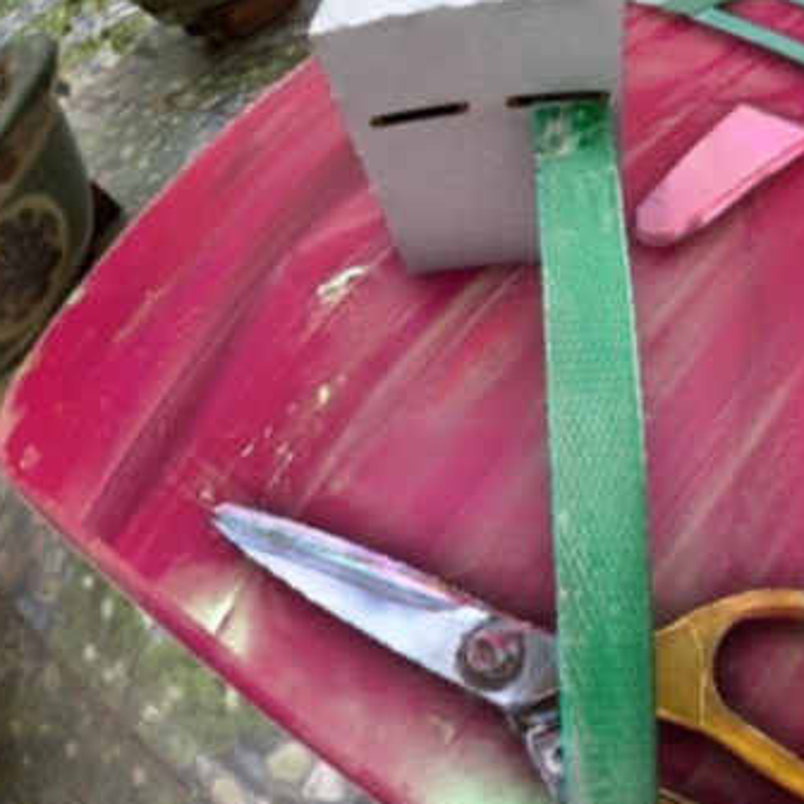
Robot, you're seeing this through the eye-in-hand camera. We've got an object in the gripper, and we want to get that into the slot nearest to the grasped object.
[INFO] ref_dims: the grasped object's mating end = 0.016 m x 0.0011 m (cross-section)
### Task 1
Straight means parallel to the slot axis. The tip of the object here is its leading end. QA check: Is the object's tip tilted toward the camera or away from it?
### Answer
The tip is tilted 7° toward the camera.
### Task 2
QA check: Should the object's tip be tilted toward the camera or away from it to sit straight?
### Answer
The tip should be tilted 7° away from the camera.
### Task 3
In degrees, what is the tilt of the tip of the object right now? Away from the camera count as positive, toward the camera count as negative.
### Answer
-7°
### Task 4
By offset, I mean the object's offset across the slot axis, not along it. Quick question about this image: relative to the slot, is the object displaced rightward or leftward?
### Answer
It's displaced rightward.
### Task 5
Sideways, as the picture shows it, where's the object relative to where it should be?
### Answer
Too far right
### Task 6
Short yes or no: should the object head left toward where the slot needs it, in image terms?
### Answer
Yes
